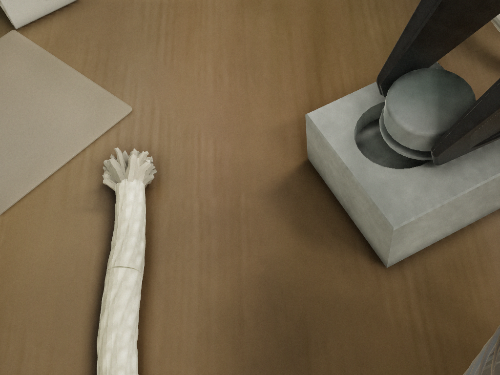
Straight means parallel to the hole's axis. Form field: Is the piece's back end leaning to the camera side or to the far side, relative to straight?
The back end leans 3° to the camera side.
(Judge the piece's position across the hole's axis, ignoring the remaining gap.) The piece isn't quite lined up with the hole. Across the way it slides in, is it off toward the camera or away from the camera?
away
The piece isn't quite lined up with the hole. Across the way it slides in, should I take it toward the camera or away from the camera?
toward
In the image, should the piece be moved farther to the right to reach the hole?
No
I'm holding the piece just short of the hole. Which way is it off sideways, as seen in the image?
Right.
